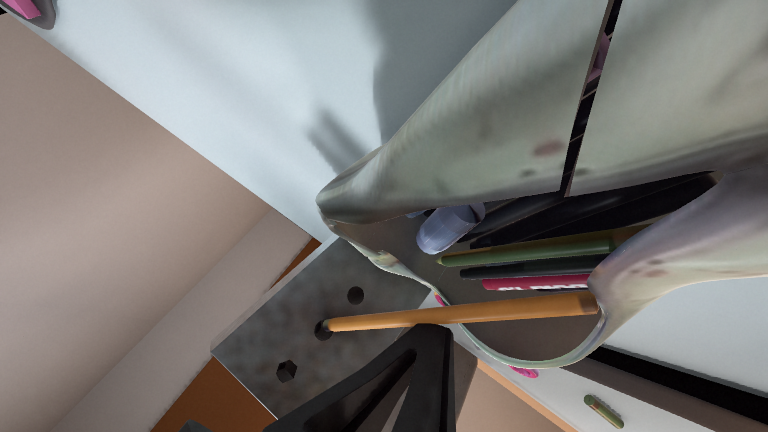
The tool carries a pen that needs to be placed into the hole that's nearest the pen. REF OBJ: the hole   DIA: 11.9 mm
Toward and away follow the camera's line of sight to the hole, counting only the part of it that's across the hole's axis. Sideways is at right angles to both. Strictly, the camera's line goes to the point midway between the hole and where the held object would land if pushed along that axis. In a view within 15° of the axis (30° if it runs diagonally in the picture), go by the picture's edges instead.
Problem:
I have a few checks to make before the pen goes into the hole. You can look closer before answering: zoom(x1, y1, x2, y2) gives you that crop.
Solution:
zoom(280, 270, 380, 370)
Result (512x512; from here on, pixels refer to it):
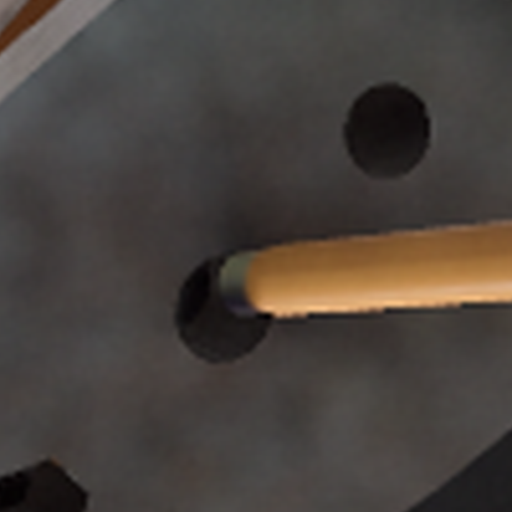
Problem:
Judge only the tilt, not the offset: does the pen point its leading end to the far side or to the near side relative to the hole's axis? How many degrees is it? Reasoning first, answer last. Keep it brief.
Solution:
Leading end at (233, 283)
30 mm back along its center line: (424, 267)
If it were straight, that would be at (332, 315)
The difference has a component of 81.8 px to the far side
At about 8.84 px/mm, that's 81.8 / 8.84 = 9.3 mm
Its rear end leans asin(9.3 / 30) = 18° that way, so its leading end points to the near side
Answer: 18° to the near side
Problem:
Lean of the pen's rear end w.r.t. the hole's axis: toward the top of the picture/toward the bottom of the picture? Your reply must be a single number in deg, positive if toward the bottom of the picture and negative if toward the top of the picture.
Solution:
-14
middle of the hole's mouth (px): (226, 307)
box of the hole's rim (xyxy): [175, 253, 275, 362]
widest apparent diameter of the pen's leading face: 60 px
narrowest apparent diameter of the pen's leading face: 43 px
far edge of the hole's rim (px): (271, 323)
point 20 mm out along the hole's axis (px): (287, 330)
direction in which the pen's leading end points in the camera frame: [-0.78, 0.27, 0.56]
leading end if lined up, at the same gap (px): (228, 308)
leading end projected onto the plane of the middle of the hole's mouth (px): (231, 282)
